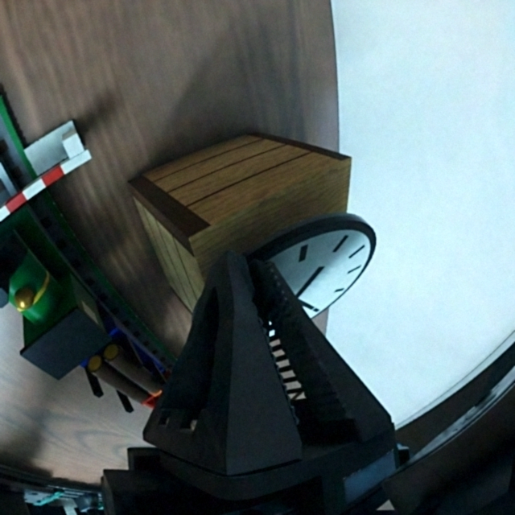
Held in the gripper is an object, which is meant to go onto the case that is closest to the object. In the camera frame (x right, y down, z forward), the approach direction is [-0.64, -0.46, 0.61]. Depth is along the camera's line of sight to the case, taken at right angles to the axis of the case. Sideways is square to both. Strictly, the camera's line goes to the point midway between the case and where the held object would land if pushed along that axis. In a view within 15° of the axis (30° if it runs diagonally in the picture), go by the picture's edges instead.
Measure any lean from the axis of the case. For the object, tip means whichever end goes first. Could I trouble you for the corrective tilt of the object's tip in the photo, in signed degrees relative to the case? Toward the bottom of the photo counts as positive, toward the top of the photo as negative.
+20°
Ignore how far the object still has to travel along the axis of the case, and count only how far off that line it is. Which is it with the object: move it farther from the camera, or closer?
Move it farther from the camera, 25.6 mm.
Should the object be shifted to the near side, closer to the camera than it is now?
No
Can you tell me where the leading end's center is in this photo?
(289, 291)
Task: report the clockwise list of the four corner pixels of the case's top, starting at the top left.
(188, 237), (352, 156), (337, 281), (234, 365)
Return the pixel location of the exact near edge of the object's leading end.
(232, 259)
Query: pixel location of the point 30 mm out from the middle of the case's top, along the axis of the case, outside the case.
(321, 288)
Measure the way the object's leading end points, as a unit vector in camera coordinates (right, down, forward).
[-0.44, -0.73, 0.53]
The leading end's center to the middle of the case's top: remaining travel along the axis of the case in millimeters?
23.2 mm
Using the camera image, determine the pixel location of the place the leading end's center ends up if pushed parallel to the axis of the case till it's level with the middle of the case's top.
(266, 273)
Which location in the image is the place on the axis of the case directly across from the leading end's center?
(314, 283)
